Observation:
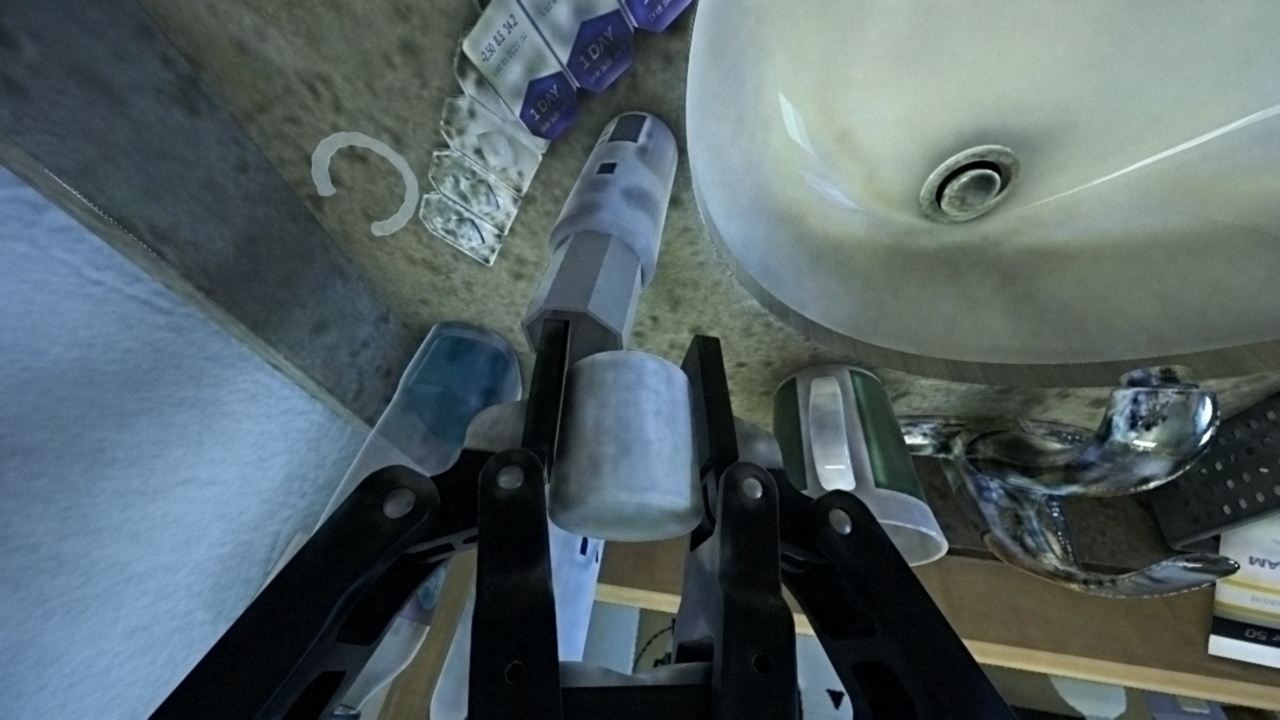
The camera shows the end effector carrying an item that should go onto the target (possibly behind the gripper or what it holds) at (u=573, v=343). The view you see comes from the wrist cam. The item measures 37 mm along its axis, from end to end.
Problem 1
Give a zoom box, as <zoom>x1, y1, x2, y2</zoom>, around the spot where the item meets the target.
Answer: <zoom>400, 250, 810, 660</zoom>
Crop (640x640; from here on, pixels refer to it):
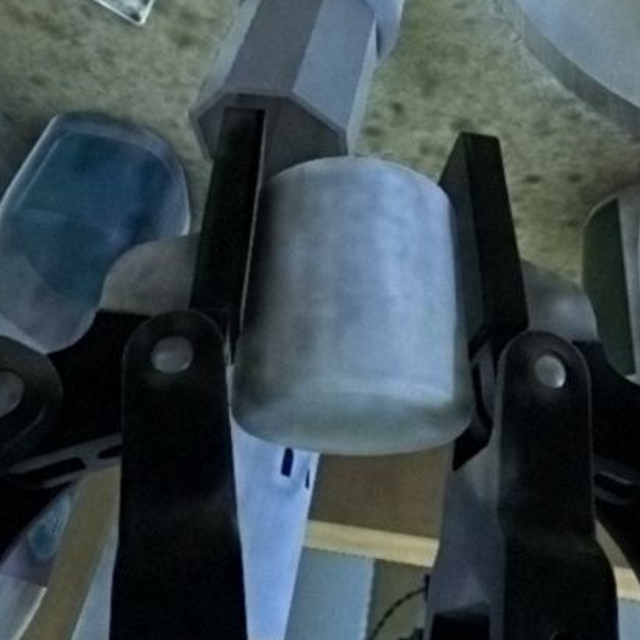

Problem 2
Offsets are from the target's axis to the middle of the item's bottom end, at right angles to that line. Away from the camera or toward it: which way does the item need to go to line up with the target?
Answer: toward

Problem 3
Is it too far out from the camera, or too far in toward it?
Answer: Too far out from the camera, 2.1 mm.

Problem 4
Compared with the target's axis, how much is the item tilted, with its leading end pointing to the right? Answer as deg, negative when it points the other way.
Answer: -9

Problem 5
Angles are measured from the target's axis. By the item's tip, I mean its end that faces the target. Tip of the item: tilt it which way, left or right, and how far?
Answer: 9° to the right
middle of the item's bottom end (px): [353, 212]
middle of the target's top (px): [270, 145]
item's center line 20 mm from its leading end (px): [350, 318]
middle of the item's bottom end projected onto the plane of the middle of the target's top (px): [361, 178]
